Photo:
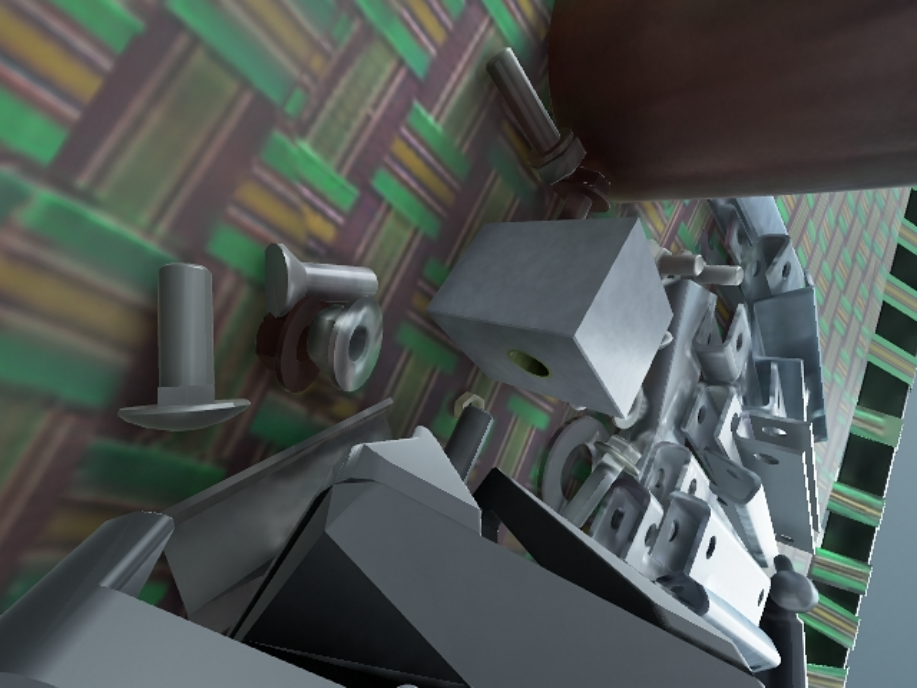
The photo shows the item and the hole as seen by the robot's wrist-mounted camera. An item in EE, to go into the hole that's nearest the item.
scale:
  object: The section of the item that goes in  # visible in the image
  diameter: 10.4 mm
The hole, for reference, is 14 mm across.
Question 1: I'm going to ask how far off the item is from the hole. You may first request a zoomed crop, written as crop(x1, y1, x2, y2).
crop(420, 280, 600, 460)
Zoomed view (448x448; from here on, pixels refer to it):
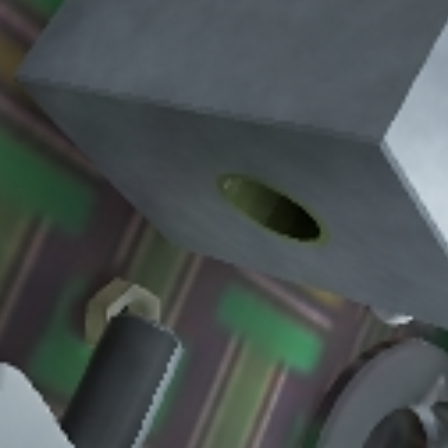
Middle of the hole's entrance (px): (272, 210)
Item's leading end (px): (149, 327)
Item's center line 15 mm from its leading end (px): (100, 436)
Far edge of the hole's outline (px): (262, 225)
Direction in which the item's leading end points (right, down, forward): [0.42, -0.82, 0.39]
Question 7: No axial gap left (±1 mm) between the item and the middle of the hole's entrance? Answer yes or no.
No
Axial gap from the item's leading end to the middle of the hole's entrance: 21.2 mm
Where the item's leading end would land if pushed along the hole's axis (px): (228, 191)
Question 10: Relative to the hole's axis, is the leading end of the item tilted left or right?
Left
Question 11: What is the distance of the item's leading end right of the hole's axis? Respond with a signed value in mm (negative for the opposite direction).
-6.1
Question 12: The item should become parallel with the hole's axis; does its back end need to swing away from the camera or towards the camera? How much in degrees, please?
Away, 4°
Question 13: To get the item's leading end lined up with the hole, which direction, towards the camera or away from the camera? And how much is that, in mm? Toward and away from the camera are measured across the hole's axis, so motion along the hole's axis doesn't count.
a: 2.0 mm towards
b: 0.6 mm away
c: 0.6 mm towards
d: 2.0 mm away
a
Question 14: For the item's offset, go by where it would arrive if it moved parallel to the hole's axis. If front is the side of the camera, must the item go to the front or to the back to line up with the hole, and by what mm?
To the front, 2.0 mm.
